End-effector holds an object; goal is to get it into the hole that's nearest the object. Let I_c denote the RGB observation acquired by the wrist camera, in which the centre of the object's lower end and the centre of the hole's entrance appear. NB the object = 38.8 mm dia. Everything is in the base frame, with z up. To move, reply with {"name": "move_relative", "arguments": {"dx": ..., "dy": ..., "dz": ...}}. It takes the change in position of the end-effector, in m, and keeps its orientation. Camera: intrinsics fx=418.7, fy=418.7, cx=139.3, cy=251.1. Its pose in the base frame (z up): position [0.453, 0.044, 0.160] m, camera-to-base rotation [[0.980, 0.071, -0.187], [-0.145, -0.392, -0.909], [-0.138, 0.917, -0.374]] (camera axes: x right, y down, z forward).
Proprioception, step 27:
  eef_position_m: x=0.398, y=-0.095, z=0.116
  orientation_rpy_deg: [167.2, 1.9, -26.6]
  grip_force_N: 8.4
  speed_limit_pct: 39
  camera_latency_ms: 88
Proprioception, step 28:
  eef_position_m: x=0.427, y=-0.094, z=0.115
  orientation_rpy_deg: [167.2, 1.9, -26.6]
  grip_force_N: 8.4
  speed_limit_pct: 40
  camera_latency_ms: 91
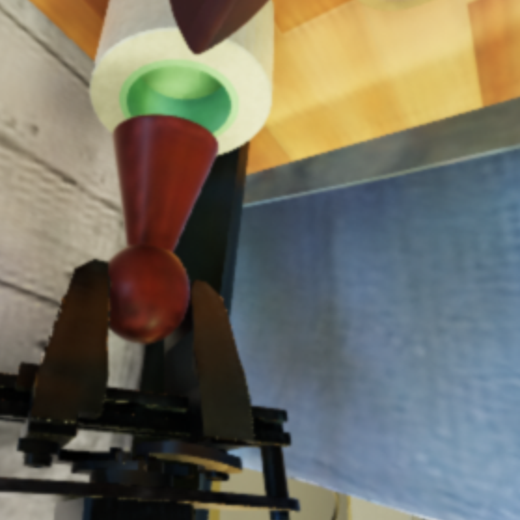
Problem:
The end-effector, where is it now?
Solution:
x=0.427, y=-0.094, z=0.115
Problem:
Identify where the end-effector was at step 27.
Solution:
x=0.398, y=-0.095, z=0.116
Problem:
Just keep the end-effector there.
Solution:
{"name": "move_relative", "arguments": {"dx": 0.000, "dy": 0.000, "dz": 0.000}}
